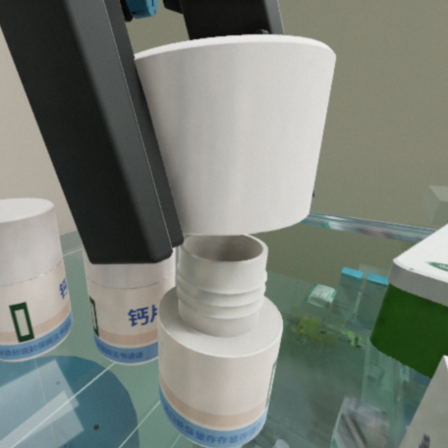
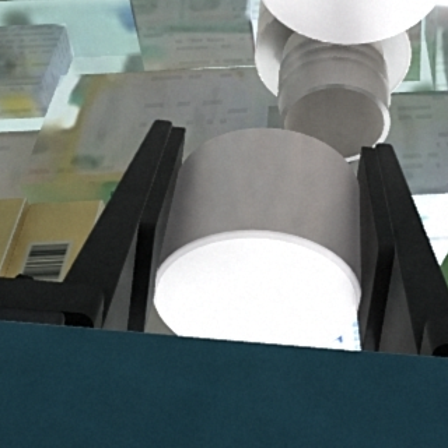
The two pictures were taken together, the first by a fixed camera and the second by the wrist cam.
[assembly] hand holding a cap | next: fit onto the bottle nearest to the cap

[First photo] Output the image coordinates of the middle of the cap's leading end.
(210, 203)
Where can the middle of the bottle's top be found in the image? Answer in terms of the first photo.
(222, 244)
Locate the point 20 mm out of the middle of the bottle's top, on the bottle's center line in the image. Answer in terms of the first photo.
(227, 177)
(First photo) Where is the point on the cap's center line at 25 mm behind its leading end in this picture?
(213, 79)
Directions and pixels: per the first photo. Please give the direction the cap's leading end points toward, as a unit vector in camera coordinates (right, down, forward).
[0.04, 0.93, 0.37]
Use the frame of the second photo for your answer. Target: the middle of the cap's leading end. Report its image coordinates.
(267, 192)
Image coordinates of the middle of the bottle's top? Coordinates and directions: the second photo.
(334, 125)
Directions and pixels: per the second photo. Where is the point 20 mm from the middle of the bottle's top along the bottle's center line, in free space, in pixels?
(335, 193)
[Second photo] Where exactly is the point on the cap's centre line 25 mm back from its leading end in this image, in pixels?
(257, 295)
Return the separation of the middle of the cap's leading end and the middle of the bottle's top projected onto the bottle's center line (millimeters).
16.0 mm
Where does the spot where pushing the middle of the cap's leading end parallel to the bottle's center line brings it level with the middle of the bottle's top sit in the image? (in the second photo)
(271, 138)
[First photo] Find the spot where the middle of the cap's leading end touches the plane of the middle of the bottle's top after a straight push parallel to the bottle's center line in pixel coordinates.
(206, 265)
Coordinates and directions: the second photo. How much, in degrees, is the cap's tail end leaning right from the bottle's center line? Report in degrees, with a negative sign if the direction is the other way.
-2
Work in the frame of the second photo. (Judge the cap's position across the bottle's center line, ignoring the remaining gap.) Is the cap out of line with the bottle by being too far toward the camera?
No
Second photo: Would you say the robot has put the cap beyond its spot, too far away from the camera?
Yes
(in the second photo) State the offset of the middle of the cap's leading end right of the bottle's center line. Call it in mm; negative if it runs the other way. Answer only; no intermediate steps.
-14.7
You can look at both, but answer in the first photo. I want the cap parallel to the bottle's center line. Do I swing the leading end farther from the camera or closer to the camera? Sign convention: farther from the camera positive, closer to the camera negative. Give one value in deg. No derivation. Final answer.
-1
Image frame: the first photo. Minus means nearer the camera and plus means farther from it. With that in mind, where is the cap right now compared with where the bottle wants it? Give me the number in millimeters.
-14.9 mm
